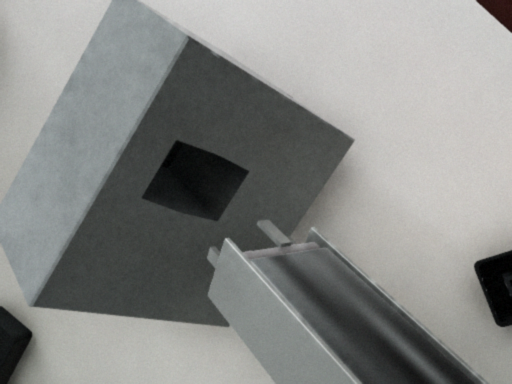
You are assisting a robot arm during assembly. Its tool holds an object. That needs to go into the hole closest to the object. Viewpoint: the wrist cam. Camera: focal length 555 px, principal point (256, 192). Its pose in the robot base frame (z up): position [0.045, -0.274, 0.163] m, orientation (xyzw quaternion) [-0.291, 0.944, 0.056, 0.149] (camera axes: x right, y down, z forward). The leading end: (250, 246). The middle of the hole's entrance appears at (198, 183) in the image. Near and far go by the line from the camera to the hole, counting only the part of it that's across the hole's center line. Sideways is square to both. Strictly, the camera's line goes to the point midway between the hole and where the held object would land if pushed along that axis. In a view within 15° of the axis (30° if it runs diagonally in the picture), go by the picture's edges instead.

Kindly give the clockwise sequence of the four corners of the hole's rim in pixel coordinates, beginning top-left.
(177, 137), (250, 169), (216, 223), (139, 200)
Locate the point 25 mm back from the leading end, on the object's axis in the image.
(339, 341)
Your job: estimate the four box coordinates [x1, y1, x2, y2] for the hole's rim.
[139, 137, 250, 223]
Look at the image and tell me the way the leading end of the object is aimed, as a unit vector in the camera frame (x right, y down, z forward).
[-0.55, -0.51, 0.66]
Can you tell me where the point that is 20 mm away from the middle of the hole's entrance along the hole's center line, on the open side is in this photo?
(251, 238)
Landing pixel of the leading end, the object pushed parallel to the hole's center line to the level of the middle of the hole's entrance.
(194, 188)
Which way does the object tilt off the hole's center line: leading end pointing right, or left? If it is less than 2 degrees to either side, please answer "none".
none
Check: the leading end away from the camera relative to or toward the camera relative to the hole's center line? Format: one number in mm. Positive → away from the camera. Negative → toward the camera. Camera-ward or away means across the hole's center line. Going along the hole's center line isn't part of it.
0.1
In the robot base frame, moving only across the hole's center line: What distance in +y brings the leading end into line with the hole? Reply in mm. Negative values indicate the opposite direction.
-1.2
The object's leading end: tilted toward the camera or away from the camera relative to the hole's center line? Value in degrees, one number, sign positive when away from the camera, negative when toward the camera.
0
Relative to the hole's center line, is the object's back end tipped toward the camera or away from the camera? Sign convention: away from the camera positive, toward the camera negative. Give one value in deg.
0
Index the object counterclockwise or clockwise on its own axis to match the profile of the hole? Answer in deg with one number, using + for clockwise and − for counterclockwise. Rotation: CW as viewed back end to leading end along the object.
21
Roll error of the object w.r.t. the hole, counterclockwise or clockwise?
counterclockwise
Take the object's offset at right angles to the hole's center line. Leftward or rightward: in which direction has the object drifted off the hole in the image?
Leftward
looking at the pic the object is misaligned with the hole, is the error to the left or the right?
to the left
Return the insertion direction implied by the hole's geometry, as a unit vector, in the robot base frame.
[0.89, 0.00, -0.46]
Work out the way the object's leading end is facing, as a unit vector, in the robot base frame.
[0.88, 0.00, -0.47]
